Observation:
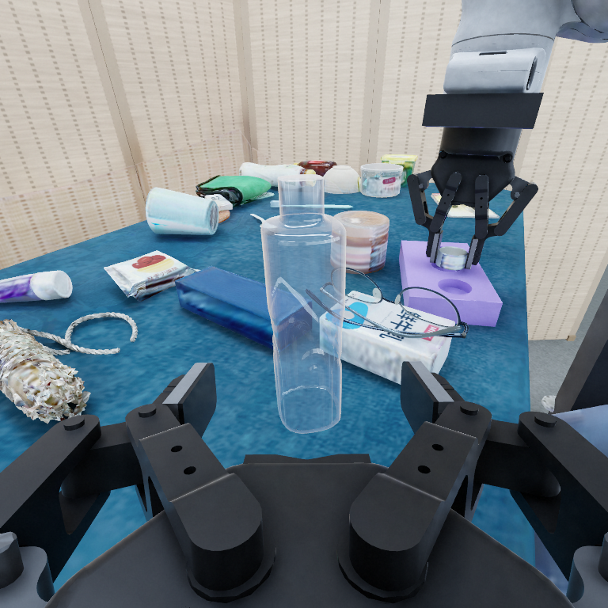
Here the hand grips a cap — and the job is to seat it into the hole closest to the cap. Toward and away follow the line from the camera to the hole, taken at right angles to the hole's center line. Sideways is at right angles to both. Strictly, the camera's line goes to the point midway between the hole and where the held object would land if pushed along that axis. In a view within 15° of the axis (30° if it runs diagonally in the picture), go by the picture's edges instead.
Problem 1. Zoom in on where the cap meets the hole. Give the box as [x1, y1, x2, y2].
[400, 220, 500, 320]
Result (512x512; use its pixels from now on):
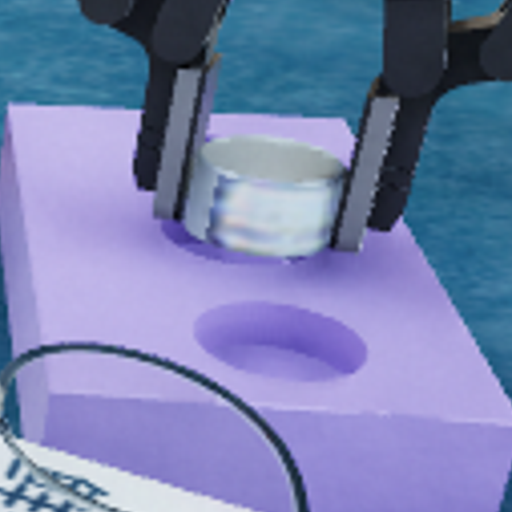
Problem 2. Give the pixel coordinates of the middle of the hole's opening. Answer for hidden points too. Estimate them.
[237, 233]
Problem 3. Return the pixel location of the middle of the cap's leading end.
[256, 229]
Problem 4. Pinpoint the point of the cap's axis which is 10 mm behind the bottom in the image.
[264, 190]
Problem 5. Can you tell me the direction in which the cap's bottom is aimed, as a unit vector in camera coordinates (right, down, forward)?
[0.00, 0.88, 0.48]
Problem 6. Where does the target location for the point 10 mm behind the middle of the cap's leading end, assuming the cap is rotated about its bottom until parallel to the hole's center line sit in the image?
[264, 191]
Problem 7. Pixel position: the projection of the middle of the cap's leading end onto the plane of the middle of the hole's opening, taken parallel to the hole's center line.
[253, 243]
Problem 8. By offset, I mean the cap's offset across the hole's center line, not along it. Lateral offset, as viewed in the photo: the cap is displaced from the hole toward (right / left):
Right
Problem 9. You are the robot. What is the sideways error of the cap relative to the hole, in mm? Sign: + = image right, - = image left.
+4.0 mm
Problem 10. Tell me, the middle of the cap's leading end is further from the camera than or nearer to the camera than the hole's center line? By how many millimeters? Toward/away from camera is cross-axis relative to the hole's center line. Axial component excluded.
Hard to tell from this view: somewhere between 8.0 mm nearer and 3.0 mm further. I'd look again from closer, or from another side.
